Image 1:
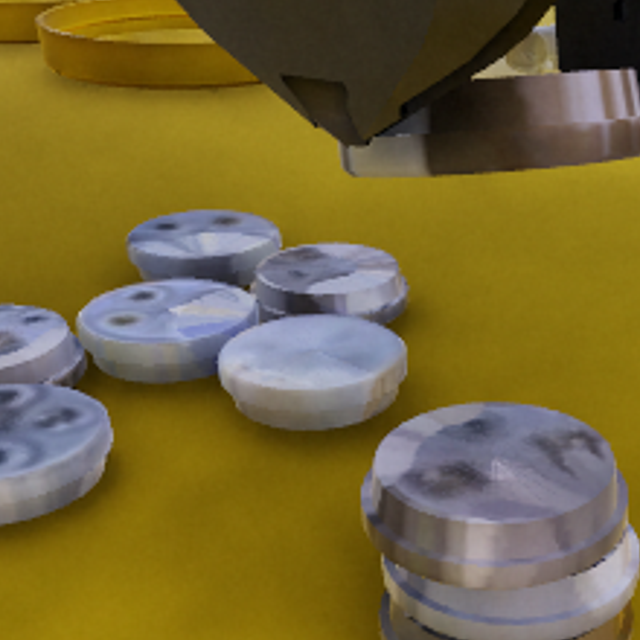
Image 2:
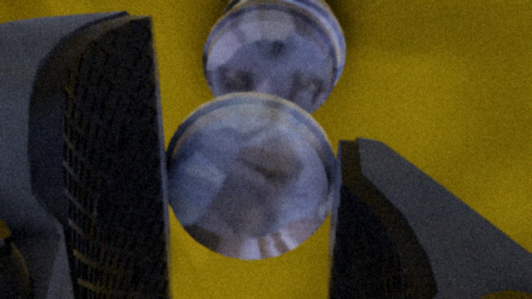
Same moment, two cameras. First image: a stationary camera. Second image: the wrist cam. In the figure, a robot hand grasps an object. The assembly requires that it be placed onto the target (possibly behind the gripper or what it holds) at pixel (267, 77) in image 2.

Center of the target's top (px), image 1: (495, 457)
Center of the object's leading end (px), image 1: (499, 162)
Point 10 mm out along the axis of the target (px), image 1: (495, 362)
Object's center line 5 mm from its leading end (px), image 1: (494, 99)
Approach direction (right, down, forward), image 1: [-0.03, 0.85, 0.53]
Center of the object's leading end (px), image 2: (251, 171)
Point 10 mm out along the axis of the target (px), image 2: (261, 106)
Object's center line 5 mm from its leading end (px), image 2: (248, 186)
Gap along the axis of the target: 28.1 mm
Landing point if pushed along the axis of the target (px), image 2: (268, 77)
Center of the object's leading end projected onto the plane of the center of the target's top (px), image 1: (498, 457)
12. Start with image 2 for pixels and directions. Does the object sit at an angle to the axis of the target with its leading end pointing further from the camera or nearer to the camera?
Further
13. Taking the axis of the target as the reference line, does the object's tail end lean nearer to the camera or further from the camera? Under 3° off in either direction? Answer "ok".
Nearer
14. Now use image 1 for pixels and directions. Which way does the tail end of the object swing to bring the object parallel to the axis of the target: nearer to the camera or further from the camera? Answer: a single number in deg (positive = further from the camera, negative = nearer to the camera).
-13
